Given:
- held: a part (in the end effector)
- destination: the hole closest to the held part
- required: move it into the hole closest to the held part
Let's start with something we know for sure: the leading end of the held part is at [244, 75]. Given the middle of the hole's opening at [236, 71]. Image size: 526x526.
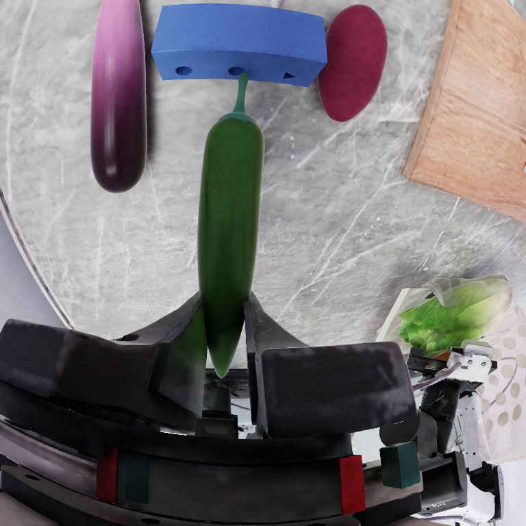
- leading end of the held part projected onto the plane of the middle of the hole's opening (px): [244, 71]
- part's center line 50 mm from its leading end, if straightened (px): [240, 168]

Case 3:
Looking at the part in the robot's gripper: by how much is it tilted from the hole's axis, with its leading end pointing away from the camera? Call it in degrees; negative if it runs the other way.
0

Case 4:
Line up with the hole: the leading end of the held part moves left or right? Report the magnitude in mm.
left, 3.8 mm
